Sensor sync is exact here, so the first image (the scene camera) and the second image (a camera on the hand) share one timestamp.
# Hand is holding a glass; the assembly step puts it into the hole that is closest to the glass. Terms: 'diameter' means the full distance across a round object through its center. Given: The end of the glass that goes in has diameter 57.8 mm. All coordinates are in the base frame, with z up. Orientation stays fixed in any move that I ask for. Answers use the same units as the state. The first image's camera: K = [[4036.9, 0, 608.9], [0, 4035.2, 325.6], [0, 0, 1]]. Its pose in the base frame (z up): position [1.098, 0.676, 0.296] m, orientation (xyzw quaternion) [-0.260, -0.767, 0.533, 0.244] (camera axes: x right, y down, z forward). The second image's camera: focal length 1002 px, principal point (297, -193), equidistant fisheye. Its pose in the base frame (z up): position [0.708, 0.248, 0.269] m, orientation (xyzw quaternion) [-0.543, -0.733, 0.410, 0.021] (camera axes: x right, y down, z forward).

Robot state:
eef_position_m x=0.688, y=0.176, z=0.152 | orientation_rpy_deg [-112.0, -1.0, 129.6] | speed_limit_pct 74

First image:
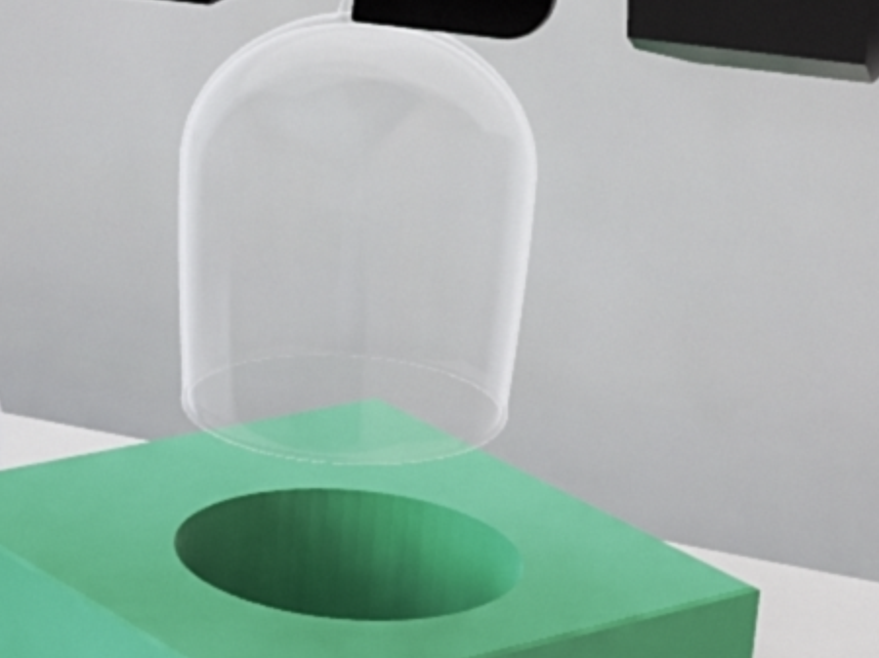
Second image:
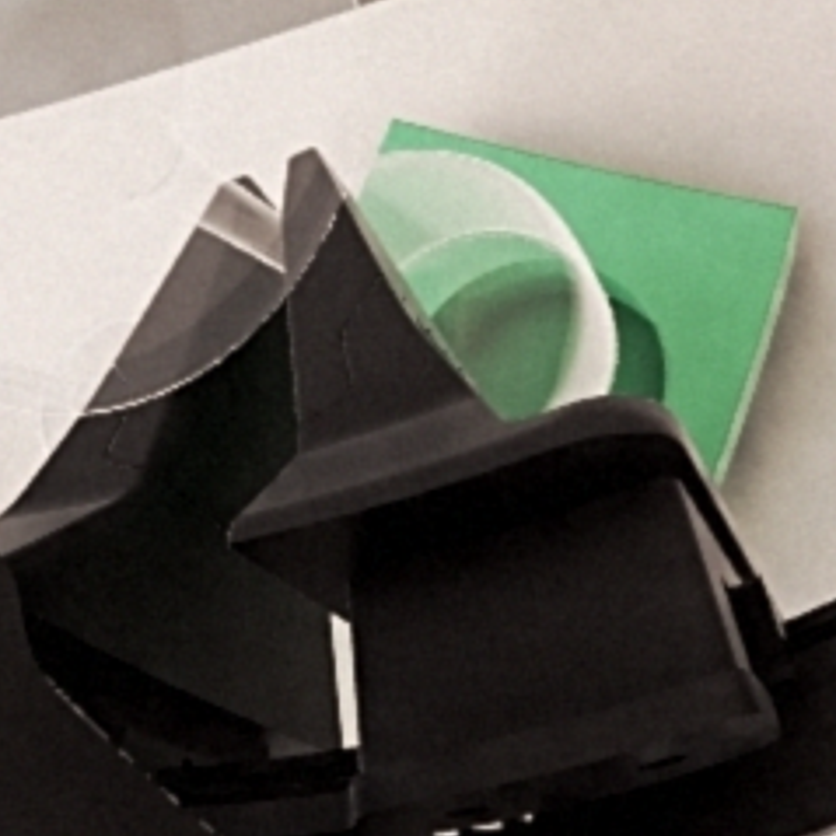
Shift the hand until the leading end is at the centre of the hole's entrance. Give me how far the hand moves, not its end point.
x=0.001, y=0.005, z=-0.024
